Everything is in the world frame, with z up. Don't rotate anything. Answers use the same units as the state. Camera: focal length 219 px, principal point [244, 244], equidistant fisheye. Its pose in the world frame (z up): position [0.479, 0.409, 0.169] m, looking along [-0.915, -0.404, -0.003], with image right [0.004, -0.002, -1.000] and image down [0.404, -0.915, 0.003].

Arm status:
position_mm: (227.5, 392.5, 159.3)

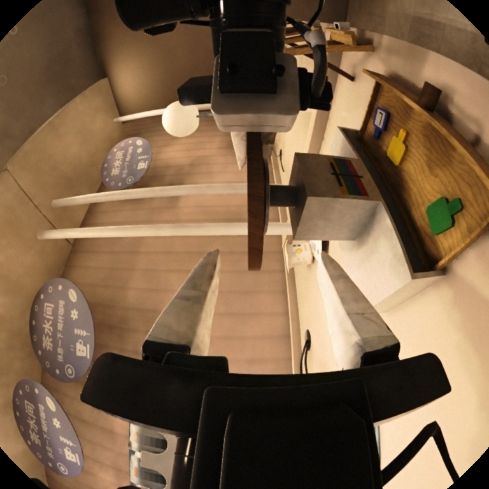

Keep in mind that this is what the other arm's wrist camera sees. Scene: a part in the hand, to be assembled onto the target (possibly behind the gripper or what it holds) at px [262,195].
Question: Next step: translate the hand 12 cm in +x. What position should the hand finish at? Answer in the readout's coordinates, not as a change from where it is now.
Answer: (347.5, 392.5, 159.3)
